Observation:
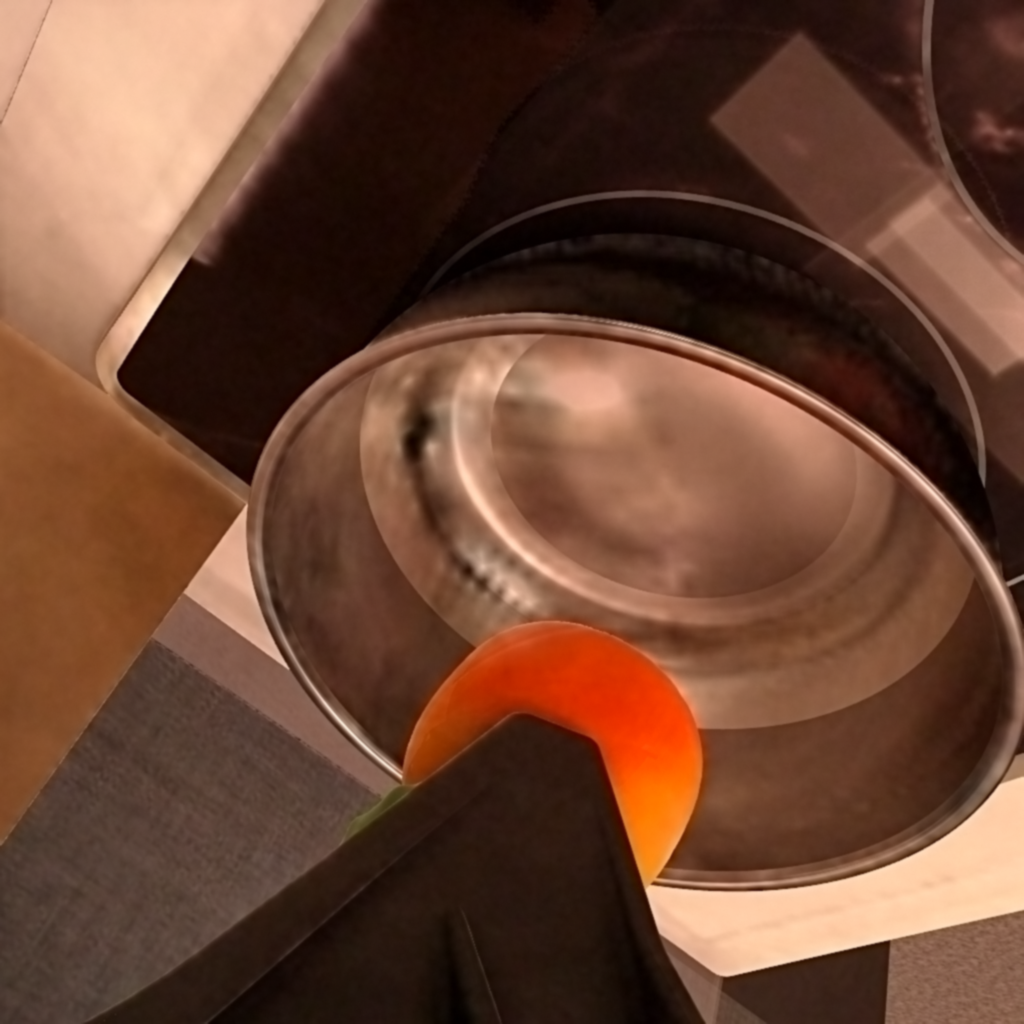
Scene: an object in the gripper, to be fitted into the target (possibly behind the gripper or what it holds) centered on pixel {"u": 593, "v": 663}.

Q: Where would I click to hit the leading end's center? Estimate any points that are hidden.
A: x=577, y=734

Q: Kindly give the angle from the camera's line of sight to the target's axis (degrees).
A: 51 deg

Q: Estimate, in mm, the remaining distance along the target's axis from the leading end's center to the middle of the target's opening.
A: 12.7 mm

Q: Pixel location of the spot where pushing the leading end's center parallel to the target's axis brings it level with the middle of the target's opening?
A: x=599, y=667

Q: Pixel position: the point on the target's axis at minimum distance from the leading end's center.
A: x=572, y=730

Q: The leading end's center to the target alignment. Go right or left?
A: left

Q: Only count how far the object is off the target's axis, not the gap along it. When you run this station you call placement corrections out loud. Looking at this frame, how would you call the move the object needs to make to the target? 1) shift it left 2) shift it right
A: 1

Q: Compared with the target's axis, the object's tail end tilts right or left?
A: left

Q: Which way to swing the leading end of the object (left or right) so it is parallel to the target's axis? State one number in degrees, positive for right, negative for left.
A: -9

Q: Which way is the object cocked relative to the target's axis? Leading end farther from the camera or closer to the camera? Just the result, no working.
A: farther

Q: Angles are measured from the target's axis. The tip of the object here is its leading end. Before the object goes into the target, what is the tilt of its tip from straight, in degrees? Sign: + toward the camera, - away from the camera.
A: -19°

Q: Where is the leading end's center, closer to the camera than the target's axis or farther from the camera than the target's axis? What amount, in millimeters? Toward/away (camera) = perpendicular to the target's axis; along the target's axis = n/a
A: farther, 0.5 mm
